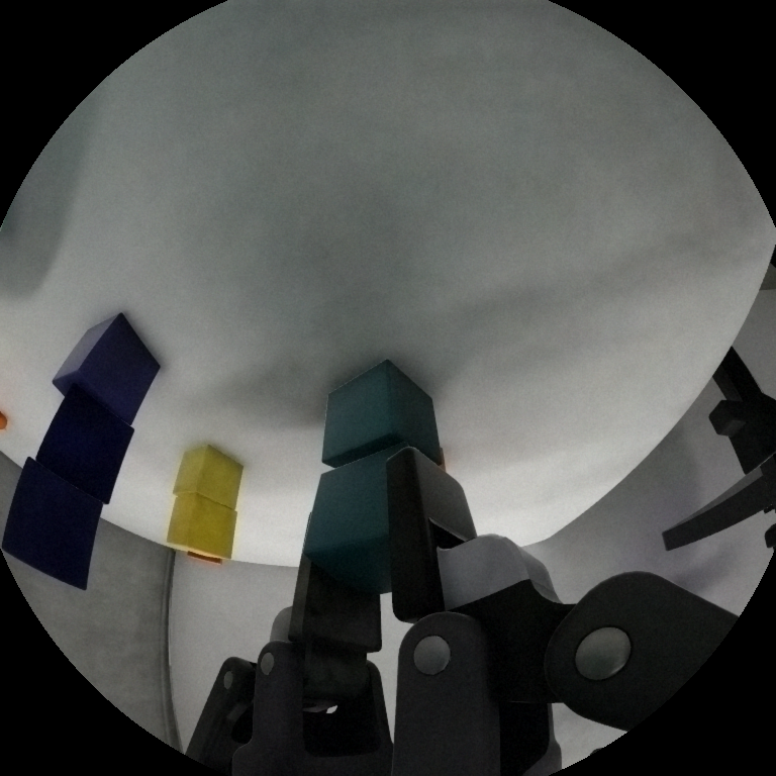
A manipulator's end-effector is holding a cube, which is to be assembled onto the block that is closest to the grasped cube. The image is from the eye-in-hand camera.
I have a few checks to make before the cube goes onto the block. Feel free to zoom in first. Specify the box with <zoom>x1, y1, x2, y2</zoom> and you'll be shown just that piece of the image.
<zoom>290, 370, 520, 600</zoom>
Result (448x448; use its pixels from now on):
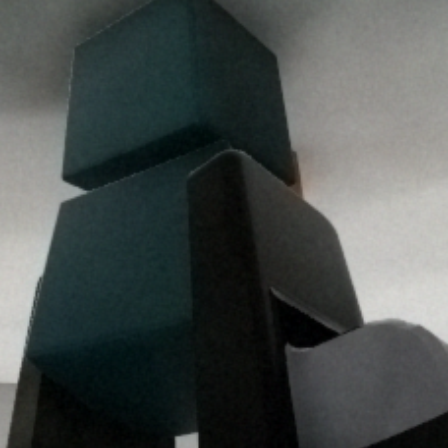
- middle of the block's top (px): (181,185)
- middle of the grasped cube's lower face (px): (182,230)
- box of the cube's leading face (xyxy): [57, 134, 297, 301]
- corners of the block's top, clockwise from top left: (57,181), (198,121), (300,185), (169,228)
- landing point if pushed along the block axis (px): (181,185)
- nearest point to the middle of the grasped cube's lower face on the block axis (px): (183,230)
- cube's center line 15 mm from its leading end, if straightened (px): (187,334)
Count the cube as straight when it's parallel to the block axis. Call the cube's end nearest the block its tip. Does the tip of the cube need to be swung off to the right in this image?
No.
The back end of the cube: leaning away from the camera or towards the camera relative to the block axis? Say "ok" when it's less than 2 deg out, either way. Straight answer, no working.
towards
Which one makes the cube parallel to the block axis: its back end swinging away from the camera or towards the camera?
away
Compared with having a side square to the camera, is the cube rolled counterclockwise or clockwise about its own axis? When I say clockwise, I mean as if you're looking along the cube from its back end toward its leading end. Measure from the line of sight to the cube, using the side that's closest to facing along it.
counterclockwise
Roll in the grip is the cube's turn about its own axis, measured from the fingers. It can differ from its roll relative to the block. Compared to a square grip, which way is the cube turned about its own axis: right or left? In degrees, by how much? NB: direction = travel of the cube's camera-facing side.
15 deg right
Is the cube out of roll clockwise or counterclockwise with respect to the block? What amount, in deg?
11 deg clockwise
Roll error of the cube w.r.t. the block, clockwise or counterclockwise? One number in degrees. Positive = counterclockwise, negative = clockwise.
-11
